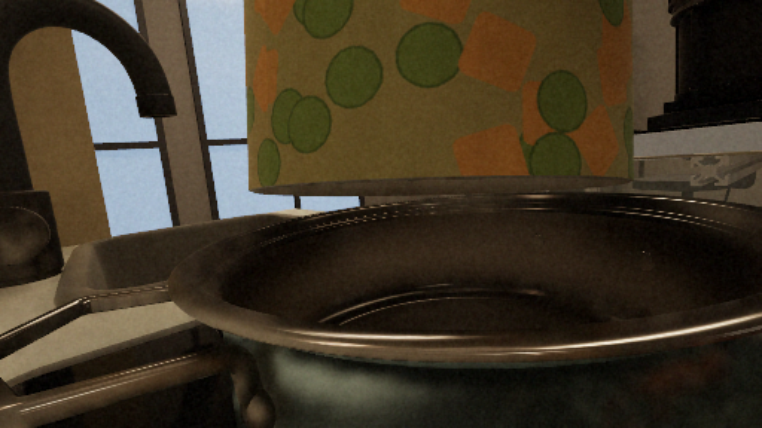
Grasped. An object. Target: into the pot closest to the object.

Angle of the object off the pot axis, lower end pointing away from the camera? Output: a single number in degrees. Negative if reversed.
-7

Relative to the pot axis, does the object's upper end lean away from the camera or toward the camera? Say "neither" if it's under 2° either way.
away

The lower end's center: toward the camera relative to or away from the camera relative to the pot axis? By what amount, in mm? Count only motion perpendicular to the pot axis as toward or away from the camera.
2.2 mm toward

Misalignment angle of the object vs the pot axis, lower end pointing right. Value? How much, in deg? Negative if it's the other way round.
-3

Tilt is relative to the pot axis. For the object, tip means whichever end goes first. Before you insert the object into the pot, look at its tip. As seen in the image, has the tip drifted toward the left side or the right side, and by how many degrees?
The left side, 3 degrees

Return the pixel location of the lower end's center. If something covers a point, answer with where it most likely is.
[428, 191]

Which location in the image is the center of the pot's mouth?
[454, 221]

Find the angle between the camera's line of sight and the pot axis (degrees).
80

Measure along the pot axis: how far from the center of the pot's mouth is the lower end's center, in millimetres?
6.6 mm

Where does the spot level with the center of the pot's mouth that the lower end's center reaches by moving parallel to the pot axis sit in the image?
[431, 225]
